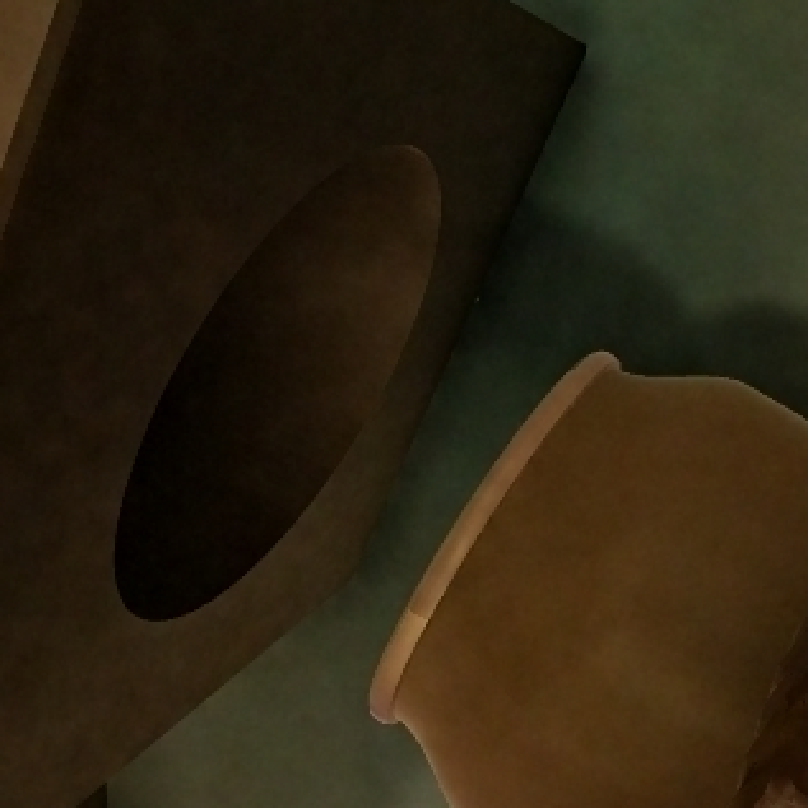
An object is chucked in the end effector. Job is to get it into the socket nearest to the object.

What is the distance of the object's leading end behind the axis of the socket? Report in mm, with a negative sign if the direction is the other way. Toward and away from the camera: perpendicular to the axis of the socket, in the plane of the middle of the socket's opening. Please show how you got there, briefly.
Leading end at [493, 525], socket at [304, 382]
Gap along the axis ≈ 29.5 mm
Pushed straight in, it lands at [288, 424]
Its miss has a component of 7.9 px away from the viewer
Scale that way ≈ 2.67 px/mm
Offset = 7.9 / 2.67 = 3.0 mm
So: 3.0

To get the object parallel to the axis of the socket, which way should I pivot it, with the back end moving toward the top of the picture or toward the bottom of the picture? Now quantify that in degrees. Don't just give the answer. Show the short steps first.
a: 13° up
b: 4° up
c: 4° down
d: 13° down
Leading end at [493, 525]
30 mm back along its center line: [690, 640]
If it were straight, that would be at [697, 625]
The difference has a component of 16.2 px toward the bottom of the picture
At about 7.72 px/mm, that's 16.2 / 7.72 = 2.1 mm
Its back end leans asin(2.1 / 30) = 4° that way, so its leading end points toward the top of the picture
So: b

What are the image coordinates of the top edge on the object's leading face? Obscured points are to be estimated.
[603, 352]

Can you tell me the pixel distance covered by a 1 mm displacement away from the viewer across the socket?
2.7

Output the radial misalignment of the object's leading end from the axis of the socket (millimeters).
6.4 mm
